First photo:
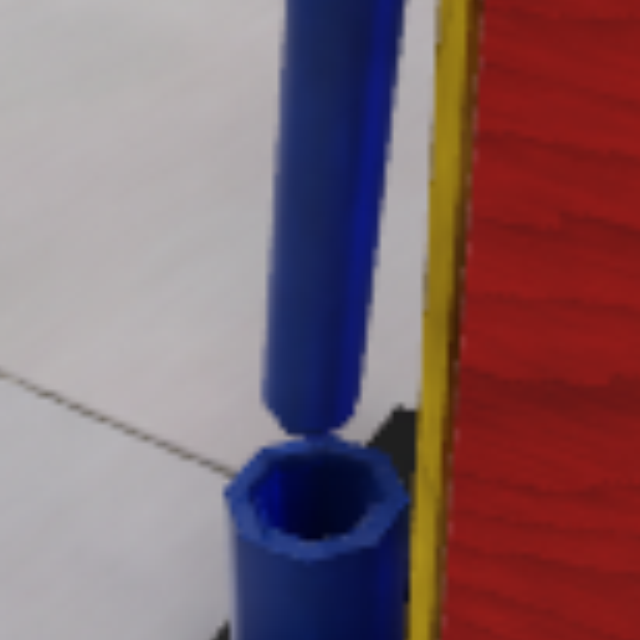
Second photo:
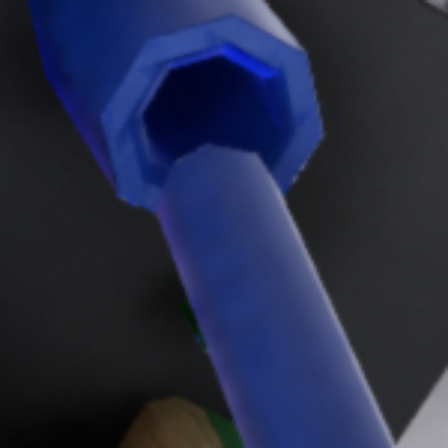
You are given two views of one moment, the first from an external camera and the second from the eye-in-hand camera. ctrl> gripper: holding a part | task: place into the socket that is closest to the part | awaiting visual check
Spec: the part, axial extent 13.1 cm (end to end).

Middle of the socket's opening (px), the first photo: (317, 493)
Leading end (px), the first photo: (309, 415)
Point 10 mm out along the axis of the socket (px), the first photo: (317, 422)
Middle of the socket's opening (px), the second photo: (213, 126)
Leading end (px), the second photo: (211, 184)
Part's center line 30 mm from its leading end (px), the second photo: (287, 368)
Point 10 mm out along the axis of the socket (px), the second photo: (243, 170)
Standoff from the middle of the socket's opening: 14.5 mm
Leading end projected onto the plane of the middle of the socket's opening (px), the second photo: (167, 119)
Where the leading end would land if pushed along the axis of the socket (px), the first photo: (310, 520)
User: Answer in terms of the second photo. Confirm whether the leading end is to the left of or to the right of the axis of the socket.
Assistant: Left
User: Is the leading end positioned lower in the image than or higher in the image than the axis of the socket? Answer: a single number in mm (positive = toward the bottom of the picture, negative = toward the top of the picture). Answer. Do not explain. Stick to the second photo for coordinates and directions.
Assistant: -1.0
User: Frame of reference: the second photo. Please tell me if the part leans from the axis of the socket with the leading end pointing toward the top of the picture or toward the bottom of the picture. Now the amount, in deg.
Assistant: Up, 4°
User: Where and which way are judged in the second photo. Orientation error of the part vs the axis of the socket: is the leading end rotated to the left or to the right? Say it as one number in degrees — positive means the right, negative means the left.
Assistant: +4
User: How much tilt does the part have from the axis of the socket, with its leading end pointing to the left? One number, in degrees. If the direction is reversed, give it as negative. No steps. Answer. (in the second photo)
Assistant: -4
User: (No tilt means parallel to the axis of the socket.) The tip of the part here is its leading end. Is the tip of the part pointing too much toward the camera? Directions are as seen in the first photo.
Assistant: No
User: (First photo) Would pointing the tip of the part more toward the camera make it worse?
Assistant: No
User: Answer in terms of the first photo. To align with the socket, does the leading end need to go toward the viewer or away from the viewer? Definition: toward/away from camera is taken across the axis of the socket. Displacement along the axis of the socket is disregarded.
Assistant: Away
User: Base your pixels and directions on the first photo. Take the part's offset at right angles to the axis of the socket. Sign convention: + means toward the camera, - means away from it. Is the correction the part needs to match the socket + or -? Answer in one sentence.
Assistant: The correction is -.
